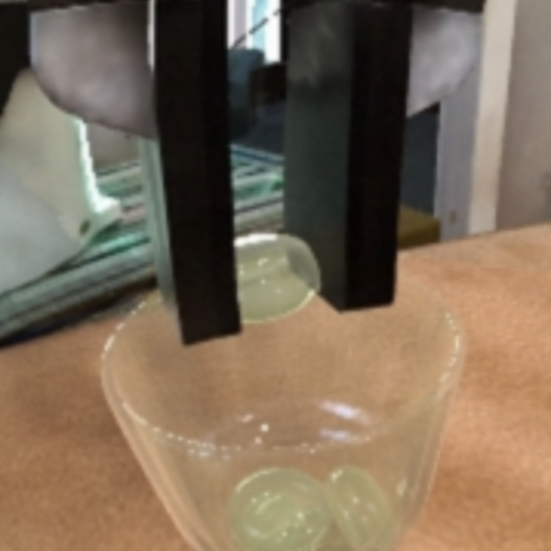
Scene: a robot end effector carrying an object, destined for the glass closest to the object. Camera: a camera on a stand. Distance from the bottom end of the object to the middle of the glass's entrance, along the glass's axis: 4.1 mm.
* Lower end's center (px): [262, 300]
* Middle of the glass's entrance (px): [280, 329]
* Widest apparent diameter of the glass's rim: 344 px
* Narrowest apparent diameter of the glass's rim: 184 px
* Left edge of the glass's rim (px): [113, 348]
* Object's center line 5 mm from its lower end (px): [258, 266]
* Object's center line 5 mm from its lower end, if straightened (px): [259, 266]
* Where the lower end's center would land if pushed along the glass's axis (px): [265, 326]
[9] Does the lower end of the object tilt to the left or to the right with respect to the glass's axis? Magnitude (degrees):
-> Right, 2.2 degrees
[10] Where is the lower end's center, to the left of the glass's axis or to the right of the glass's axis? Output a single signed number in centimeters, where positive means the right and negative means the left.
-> -0.2
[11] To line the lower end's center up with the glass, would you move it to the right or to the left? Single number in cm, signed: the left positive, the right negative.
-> -0.2
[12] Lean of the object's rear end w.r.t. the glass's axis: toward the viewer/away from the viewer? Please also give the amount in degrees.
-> Away, 3.6 degrees
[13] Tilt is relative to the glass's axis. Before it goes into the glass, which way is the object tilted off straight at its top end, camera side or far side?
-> Far side
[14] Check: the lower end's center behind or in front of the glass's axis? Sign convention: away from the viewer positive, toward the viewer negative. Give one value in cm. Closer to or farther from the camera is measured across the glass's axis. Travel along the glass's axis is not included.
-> 0.1
